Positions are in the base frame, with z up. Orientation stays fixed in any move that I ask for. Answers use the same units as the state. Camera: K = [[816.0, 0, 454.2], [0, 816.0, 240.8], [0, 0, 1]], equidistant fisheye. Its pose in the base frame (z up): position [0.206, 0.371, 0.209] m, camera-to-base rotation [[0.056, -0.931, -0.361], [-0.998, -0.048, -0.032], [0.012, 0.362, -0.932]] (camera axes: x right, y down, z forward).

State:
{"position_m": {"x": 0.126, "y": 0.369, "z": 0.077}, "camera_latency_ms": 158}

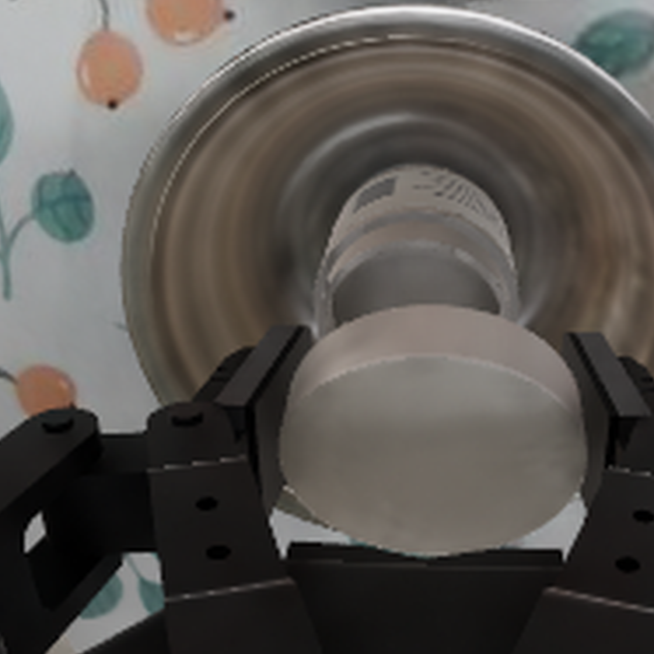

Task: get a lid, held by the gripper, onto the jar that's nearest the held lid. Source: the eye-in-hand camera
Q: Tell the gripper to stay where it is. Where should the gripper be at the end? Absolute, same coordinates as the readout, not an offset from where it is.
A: {"x": 0.126, "y": 0.369, "z": 0.077}
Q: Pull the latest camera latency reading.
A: 158 ms
